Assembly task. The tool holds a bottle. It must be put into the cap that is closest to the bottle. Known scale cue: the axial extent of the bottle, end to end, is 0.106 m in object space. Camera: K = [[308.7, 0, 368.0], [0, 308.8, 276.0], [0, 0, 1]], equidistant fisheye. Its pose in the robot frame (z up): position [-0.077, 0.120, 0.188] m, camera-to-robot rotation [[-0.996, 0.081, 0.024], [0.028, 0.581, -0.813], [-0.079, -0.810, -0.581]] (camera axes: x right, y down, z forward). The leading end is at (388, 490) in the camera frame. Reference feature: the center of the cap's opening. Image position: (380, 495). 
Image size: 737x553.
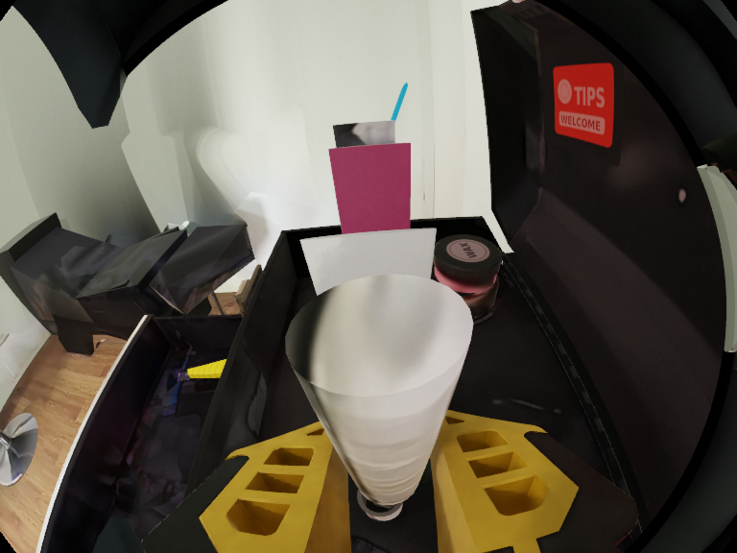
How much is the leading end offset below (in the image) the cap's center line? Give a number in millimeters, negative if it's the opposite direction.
2.6
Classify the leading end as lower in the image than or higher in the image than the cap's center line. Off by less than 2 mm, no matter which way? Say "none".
lower
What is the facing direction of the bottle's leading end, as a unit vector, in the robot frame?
[0.02, 0.00, -1.00]
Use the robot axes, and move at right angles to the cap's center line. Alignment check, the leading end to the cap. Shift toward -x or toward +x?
+x
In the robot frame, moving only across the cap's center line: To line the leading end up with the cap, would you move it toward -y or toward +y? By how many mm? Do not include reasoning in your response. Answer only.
2.7 mm -y
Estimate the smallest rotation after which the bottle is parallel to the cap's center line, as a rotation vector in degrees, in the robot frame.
[0, 1, 0]
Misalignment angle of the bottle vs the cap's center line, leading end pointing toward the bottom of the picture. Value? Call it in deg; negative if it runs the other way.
0
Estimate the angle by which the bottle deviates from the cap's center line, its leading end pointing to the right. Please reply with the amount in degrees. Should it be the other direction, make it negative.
-1
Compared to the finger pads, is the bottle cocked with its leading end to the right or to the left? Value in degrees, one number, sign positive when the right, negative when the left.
-1
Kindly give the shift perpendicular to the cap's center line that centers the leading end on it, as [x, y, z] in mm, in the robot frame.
[4.0, -2.7, 0.0]
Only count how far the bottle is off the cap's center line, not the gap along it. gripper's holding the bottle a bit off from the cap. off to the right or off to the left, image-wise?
to the right
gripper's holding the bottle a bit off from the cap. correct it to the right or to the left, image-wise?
to the left
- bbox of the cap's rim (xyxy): [361, 478, 399, 512]
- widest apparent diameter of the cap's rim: 38 px
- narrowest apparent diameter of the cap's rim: 33 px
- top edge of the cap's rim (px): (380, 478)
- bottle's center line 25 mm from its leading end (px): (387, 474)
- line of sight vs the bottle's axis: 15°
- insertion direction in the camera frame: [0.08, 0.81, 0.58]
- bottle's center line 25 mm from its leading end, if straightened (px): (386, 475)
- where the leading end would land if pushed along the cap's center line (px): (389, 499)
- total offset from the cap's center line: 4.8 mm
